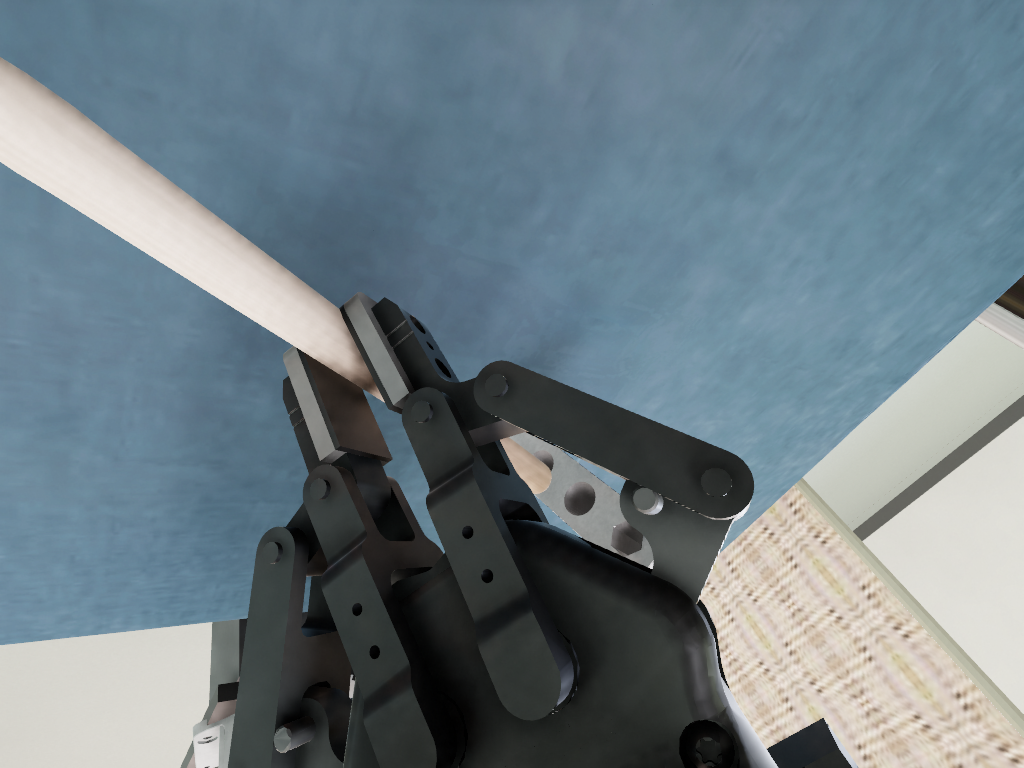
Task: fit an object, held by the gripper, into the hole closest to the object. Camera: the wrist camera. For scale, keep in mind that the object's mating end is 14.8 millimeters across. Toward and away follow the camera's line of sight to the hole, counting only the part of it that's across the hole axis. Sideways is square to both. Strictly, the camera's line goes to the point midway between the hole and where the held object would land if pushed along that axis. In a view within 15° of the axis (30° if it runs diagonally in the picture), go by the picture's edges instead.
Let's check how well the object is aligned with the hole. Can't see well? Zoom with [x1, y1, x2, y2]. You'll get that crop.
[490, 420, 620, 550]
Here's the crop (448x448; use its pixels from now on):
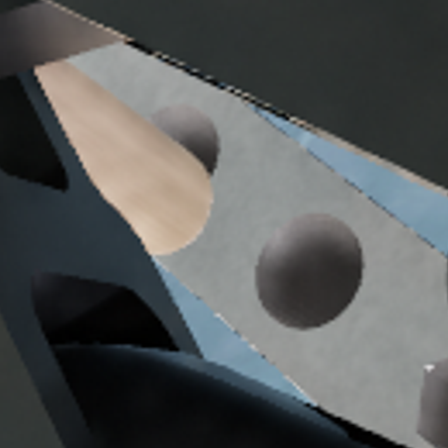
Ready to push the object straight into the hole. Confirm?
No. Swing the object's rear end 3.9° to the far side, pivoting on its leading end. Shift the object 3.2 mm toward the top of the picture and 5.2 mm to the near side. Then guide it straight in.
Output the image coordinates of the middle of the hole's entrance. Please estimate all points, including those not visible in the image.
[308, 270]
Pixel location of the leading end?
[169, 206]
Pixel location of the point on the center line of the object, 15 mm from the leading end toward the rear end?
[117, 170]
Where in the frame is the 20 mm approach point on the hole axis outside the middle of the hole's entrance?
[243, 226]
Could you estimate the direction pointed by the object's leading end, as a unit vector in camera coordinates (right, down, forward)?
[0.48, 0.44, 0.76]
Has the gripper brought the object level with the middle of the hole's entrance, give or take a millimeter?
no
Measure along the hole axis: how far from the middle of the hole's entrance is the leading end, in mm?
29.7 mm
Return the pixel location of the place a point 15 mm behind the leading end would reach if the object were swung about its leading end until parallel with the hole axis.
[111, 168]
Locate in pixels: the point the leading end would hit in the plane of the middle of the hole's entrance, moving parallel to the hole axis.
[270, 271]
